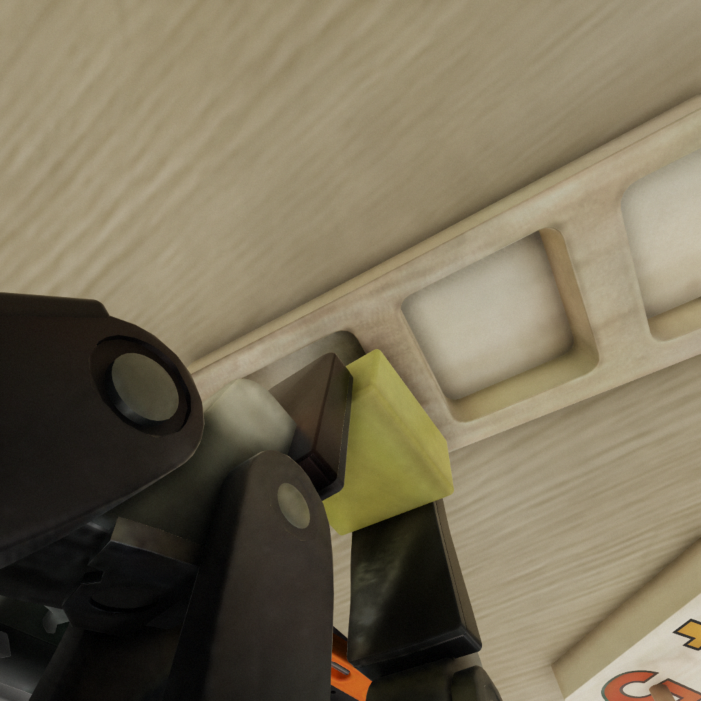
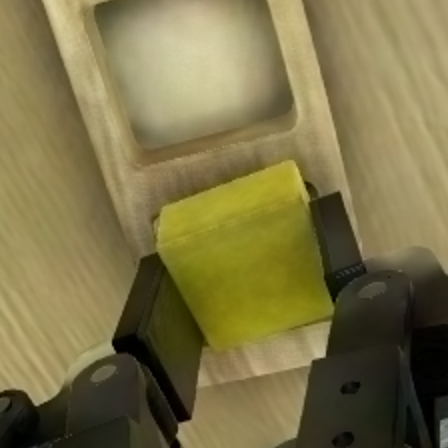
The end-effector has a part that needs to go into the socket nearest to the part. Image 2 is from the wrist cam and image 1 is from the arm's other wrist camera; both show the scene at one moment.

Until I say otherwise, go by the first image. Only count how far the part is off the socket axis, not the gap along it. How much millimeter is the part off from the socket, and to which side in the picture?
10.7 mm to the right
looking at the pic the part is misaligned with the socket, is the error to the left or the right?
to the right
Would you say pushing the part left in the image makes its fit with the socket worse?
No
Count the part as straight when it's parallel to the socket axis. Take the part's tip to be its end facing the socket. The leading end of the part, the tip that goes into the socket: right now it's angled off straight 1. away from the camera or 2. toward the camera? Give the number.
2
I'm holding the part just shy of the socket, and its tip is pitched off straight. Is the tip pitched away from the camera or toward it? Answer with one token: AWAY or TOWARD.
TOWARD
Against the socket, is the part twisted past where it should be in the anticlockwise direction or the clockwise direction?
anticlockwise
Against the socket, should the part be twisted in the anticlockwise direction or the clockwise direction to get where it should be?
clockwise
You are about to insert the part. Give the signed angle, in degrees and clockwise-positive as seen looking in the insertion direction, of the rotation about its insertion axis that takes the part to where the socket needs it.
+8°
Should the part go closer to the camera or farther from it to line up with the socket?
Farther
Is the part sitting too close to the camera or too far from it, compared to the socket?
Too close
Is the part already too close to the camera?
Yes
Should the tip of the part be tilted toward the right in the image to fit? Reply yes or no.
no
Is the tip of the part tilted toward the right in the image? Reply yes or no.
yes
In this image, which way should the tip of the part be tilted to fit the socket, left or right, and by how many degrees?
Left, 5 degrees
